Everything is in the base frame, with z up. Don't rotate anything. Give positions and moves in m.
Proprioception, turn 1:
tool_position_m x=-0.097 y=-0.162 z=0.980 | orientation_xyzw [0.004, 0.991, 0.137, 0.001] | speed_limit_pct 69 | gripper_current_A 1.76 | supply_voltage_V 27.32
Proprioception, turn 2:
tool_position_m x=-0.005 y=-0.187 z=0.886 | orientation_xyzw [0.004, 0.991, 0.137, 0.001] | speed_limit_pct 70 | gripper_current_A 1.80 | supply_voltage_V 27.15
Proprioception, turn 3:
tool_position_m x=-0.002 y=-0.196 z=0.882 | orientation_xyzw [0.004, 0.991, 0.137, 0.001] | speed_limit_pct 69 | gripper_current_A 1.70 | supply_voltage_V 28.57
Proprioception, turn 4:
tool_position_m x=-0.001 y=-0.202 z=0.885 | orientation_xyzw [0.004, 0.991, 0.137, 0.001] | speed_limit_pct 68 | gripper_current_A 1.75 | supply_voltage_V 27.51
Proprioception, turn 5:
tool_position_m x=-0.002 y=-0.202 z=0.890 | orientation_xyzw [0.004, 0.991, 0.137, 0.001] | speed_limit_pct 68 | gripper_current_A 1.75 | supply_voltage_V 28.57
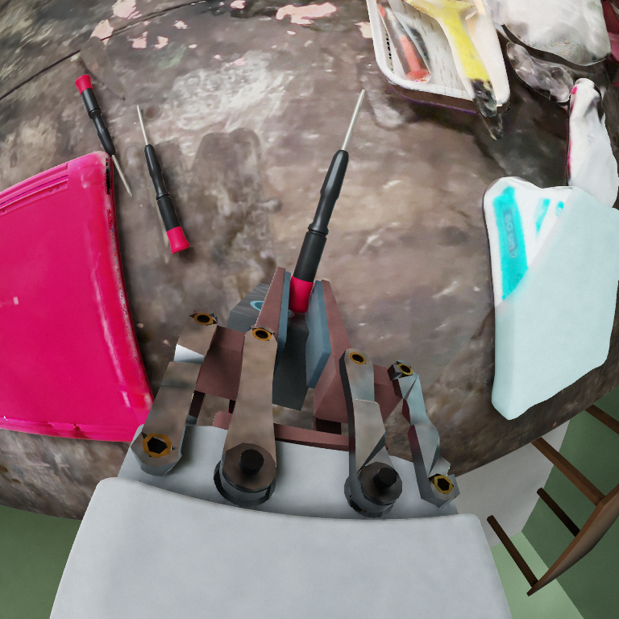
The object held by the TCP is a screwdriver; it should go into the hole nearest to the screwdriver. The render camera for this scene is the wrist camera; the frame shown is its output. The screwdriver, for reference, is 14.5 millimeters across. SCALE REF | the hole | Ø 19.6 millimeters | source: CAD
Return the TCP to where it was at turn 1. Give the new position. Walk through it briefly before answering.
Now at x=-0.002 y=-0.202 z=0.890
Move by x=-0.095 y=0.040 z=0.090
x: -0.002 - 0.095 = -0.097
y: -0.202 + 0.040 = -0.162
z: 0.890 + 0.090 = 0.980
Final answer: x=-0.097 y=-0.162 z=0.980
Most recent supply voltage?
28.57 V
